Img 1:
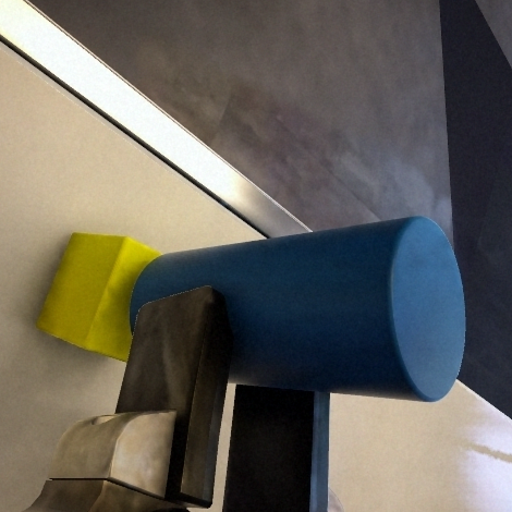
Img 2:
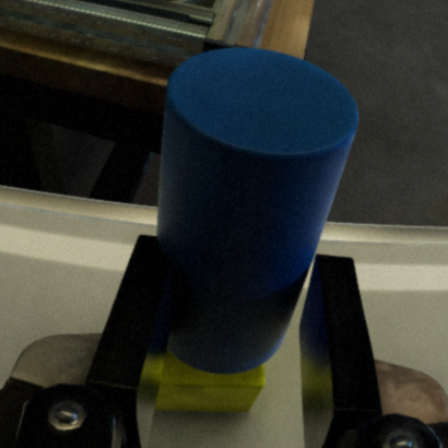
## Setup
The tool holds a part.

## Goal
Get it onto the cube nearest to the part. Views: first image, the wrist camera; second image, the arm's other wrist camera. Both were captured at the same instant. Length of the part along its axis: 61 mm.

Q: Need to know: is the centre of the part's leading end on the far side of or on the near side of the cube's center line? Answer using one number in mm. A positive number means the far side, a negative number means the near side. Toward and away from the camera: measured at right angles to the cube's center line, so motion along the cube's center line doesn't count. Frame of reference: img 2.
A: 1.4
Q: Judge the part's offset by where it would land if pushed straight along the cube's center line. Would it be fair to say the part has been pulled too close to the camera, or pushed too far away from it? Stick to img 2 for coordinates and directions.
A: pushed
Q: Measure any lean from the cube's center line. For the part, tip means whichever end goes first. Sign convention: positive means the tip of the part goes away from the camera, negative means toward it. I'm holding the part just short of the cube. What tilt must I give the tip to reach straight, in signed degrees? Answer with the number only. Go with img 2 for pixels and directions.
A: 10.3
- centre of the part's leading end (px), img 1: [176, 313]
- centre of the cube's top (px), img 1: [151, 309]
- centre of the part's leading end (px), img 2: [220, 317]
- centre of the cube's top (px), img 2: [203, 329]
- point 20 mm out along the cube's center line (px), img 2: [209, 294]
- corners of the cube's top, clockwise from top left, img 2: [146, 274], [260, 279], [267, 386], [139, 383]
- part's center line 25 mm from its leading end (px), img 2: [236, 248]
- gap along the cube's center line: 5.7 mm
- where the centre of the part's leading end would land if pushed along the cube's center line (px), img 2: [218, 327]
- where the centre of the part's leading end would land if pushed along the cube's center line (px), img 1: [162, 310]
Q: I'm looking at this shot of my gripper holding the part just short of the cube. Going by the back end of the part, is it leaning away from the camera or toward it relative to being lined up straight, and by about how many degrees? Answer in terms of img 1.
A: Away from the camera, 3.4°
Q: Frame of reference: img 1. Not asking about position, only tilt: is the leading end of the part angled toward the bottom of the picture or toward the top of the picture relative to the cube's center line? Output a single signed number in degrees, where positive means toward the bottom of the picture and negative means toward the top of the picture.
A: 9.7
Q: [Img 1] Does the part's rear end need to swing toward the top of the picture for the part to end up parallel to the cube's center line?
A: no
